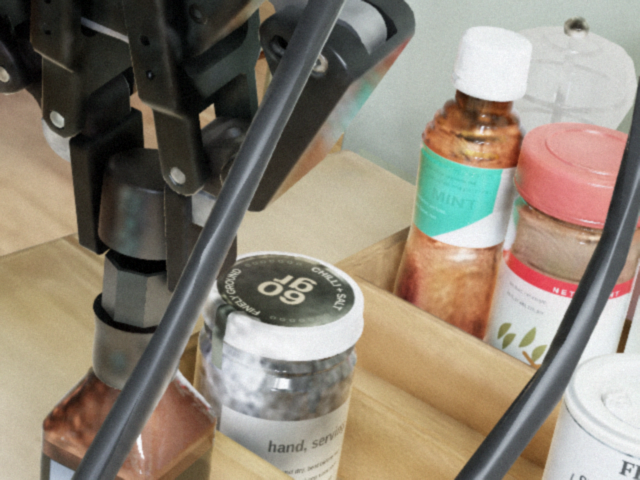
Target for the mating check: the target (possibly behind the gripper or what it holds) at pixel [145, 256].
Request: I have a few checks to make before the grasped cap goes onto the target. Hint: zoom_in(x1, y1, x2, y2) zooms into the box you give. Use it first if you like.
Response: zoom_in(30, 110, 240, 320)
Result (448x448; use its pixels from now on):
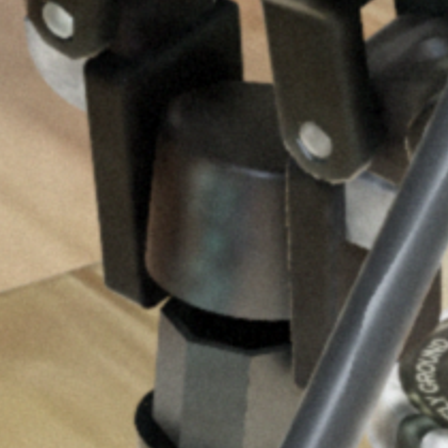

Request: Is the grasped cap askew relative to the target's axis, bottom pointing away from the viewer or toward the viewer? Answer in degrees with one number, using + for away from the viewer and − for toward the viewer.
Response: -2

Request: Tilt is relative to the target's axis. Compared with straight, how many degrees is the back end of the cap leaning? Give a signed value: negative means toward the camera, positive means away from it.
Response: +2°

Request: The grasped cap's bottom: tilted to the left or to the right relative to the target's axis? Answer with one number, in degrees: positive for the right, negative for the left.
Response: -3

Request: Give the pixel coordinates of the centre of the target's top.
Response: (246, 312)

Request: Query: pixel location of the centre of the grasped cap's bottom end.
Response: (249, 270)

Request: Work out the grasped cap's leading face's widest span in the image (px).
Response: 210 px

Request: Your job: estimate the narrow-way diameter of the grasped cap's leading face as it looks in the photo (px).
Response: 94 px

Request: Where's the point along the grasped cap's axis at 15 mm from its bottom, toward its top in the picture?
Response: (265, 162)

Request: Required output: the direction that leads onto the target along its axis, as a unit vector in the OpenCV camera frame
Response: [-0.13, 0.87, 0.47]

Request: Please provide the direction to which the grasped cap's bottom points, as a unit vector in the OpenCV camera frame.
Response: [-0.18, 0.88, 0.43]

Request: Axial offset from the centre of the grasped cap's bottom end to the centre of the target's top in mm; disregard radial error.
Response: 6.5 mm

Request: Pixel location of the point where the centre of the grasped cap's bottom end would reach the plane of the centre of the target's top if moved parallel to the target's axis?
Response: (245, 315)

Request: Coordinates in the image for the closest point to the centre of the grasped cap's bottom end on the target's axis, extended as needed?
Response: (250, 268)
